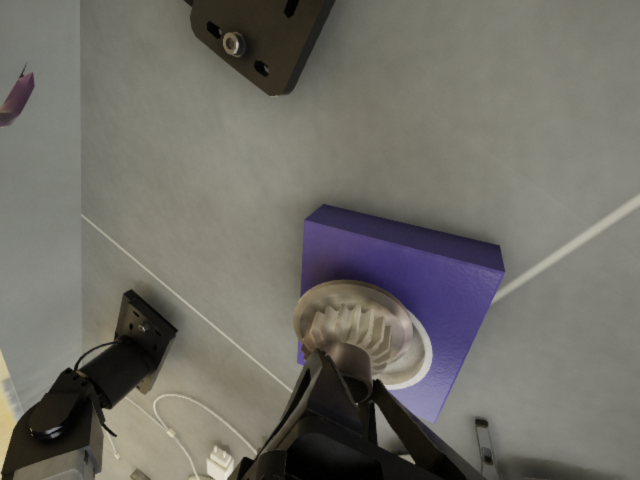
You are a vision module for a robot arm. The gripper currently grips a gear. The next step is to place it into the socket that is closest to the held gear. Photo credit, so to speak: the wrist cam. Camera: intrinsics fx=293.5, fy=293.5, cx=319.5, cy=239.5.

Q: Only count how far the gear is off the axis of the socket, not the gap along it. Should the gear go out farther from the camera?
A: Yes
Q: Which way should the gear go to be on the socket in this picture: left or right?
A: right
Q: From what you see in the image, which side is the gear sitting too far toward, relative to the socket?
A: The left
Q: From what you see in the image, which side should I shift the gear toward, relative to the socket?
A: The right
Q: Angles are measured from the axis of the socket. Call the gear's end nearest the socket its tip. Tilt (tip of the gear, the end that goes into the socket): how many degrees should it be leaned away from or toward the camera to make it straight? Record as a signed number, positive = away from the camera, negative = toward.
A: 3°
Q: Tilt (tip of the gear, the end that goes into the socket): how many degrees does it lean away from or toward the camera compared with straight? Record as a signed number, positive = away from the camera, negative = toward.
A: -3°
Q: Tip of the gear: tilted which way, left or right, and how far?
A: 14° to the left
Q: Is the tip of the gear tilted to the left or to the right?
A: The tip is tilted to the left.
